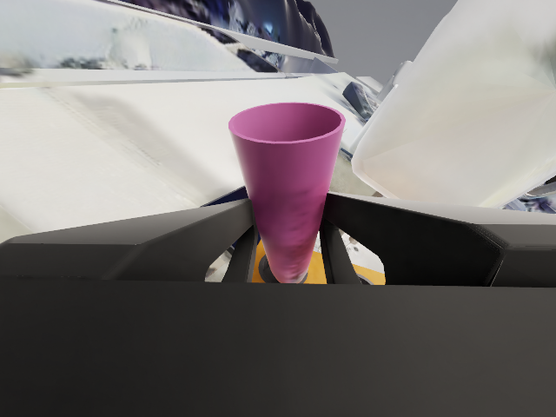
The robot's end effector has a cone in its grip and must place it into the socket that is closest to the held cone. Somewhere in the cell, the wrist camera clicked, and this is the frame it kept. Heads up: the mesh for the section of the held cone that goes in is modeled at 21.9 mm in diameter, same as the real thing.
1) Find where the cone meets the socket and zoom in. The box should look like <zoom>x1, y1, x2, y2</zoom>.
<zoom>180, 120, 430, 370</zoom>
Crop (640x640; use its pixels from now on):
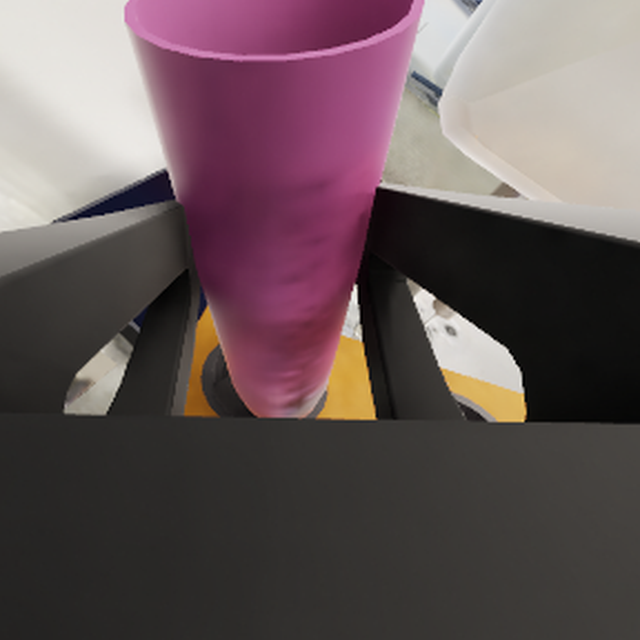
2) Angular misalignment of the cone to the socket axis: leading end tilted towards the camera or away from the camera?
away
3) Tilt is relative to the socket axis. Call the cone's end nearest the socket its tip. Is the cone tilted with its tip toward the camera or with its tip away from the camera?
It's tilted 6° with its tip away from the camera.
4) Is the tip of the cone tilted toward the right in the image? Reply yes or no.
yes
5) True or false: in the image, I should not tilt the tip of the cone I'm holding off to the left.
False
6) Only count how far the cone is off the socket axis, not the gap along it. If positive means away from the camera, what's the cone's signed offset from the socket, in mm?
-4.8 mm
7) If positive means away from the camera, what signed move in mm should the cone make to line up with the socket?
+4.8 mm
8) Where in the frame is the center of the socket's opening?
[264, 379]
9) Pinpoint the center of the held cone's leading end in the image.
[280, 388]
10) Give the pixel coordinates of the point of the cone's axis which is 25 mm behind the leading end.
[279, 314]
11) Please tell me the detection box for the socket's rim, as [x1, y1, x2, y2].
[210, 338, 318, 427]
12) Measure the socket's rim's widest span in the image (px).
110 px
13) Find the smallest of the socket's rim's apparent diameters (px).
88 px
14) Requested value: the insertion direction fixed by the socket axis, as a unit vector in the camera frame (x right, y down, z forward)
[-0.10, 0.80, 0.59]
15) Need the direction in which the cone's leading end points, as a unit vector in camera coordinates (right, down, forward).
[0.04, 0.76, 0.65]
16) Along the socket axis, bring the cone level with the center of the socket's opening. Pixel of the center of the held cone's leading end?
[278, 399]
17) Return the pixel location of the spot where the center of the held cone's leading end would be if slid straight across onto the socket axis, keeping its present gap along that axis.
[266, 368]
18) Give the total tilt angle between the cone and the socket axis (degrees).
9°
